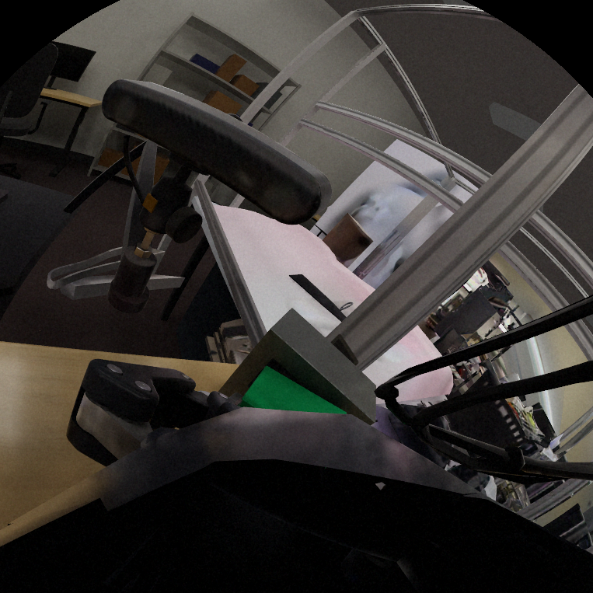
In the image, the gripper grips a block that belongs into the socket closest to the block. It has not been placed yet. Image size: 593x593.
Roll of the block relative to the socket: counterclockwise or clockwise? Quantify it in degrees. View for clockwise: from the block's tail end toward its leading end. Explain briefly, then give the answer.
Across its leading end, its midline runs from [257, 380] to [335, 425]
Matched to the socket, that would run from [262, 374] to [329, 430]
So it's rolled about 12° counterclockwise
=> 12° counterclockwise

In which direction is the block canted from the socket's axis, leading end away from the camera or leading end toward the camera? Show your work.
If it were straight, the block would be seen about 37° from end-on
It's seen about 42° from end-on
Its tail end leans 42 - 37 = 5° away from the camera, so its leading end points toward the camera
=> Toward

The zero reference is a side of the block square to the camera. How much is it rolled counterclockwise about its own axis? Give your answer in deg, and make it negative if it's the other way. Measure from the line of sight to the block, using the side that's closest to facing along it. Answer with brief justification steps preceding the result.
Across its leading end, its midline runs from [257, 380] to [335, 425]
Square to the camera, that would run from [256, 385] to [338, 422]
So it's rolled about 8° clockwise
=> -8

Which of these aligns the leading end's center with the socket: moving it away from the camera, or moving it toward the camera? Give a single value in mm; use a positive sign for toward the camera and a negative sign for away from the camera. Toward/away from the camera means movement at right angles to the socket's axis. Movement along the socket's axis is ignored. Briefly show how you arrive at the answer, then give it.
Leading end at [297, 403], socket at [294, 402]
Gap along the axis ≈ 2.5 mm
Pushed straight in, it lands at [298, 401]
Its miss has a component of 2.5 px toward the camera
Scale that way ≈ 1.13 px/mm
Offset = 2.5 / 1.13 = 2.2 mm
=> -2.2
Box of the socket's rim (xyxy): [246, 357, 342, 441]
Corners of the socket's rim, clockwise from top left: [272, 357], [342, 419], [312, 441], [246, 386]
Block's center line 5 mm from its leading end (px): [295, 408]
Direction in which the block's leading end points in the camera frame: [0.29, -0.49, 0.82]
